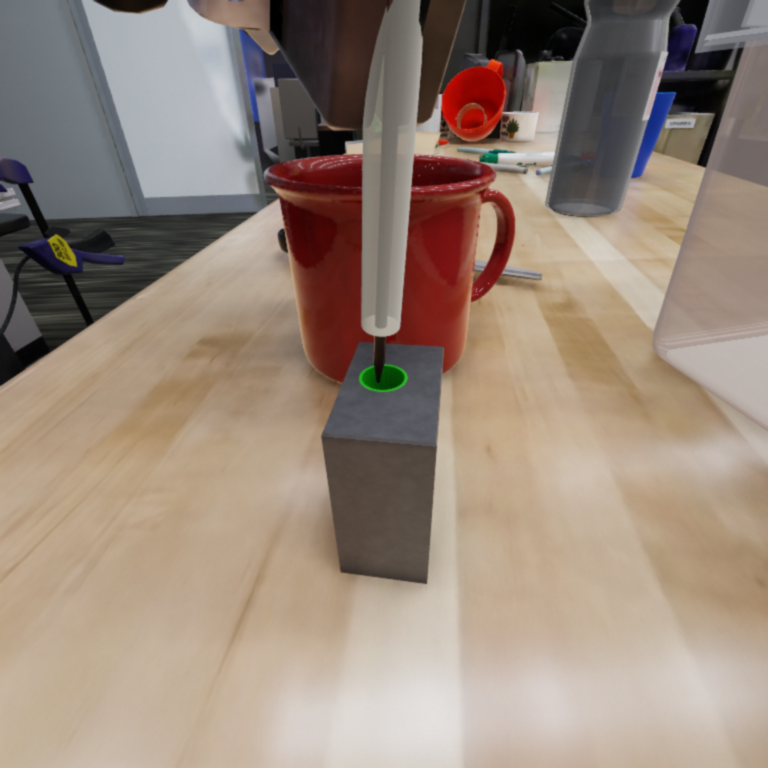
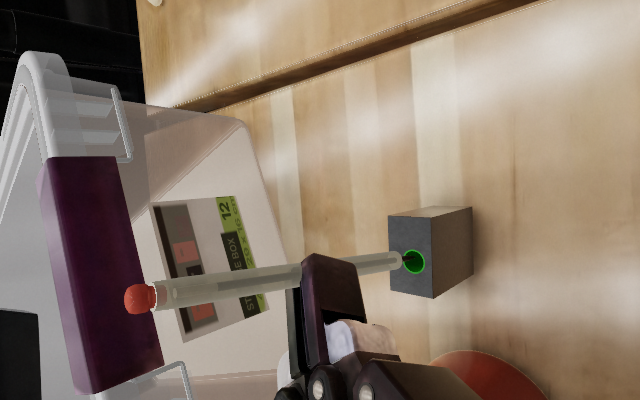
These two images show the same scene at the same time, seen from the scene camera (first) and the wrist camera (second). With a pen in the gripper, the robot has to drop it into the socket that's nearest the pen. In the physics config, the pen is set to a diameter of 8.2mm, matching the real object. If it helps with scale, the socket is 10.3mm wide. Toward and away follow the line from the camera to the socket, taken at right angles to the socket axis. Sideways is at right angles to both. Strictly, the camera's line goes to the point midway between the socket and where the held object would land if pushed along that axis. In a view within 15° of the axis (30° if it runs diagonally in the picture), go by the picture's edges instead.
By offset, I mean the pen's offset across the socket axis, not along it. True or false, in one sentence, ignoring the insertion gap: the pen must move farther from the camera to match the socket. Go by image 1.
True, it must move farther from the camera.

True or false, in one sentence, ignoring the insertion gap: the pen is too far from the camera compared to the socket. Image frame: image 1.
False, it is not too far from the camera.

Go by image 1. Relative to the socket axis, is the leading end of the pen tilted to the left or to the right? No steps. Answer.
Left

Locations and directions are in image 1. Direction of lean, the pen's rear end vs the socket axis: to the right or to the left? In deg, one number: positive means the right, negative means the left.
+3.6

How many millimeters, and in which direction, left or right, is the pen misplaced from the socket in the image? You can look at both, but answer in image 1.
1 mm, left

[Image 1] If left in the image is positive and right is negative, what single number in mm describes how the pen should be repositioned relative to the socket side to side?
-1 mm

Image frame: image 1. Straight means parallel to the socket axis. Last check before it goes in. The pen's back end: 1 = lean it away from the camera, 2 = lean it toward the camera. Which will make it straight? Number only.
1
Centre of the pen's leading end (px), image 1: (378, 382)
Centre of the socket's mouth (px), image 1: (383, 377)
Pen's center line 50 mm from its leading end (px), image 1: (389, 144)
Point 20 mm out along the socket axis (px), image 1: (381, 300)
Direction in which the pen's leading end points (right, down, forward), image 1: [-0.05, 0.74, 0.67]
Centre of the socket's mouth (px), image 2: (413, 261)
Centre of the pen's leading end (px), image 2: (414, 257)
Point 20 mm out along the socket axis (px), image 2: (391, 271)
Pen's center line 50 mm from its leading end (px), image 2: (341, 268)
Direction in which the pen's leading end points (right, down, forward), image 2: [0.74, 0.02, 0.68]
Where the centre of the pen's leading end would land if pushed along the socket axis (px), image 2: (415, 257)
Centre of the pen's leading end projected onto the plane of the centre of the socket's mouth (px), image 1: (378, 382)

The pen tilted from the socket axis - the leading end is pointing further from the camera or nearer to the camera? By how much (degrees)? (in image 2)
Nearer, 1.6°

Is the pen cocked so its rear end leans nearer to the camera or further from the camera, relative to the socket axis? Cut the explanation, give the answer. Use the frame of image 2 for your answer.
Further
